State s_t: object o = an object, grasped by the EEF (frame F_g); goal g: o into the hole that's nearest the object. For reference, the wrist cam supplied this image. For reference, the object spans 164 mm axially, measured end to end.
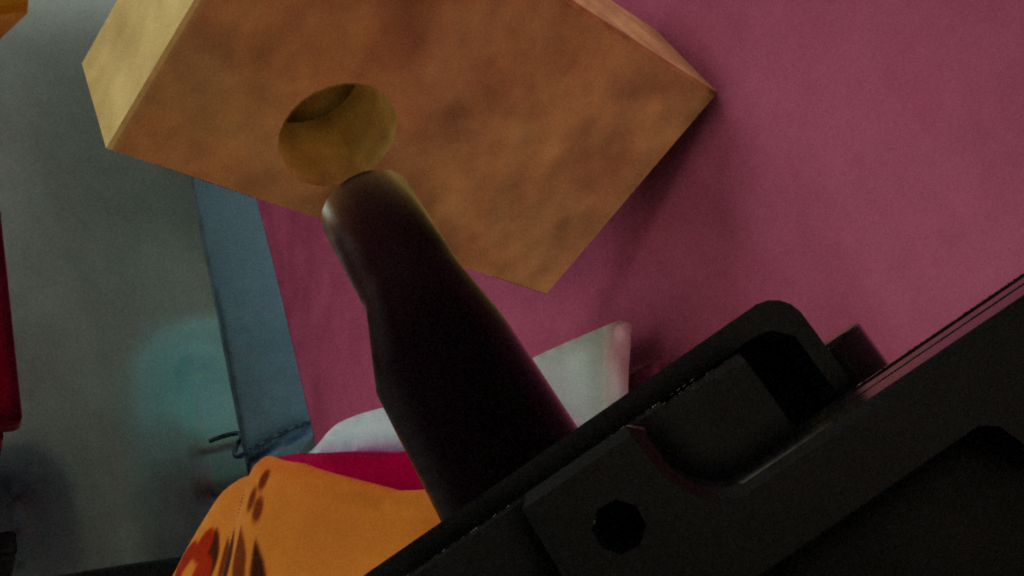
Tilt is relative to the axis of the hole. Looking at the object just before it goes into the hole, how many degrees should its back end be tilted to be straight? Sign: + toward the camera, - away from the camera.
+2°
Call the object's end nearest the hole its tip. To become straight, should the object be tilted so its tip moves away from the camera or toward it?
It should be tilted so its tip moves away from the camera.
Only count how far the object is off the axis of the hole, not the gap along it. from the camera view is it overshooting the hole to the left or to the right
to the left
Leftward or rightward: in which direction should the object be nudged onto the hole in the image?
Rightward
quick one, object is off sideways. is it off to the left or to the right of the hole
to the left
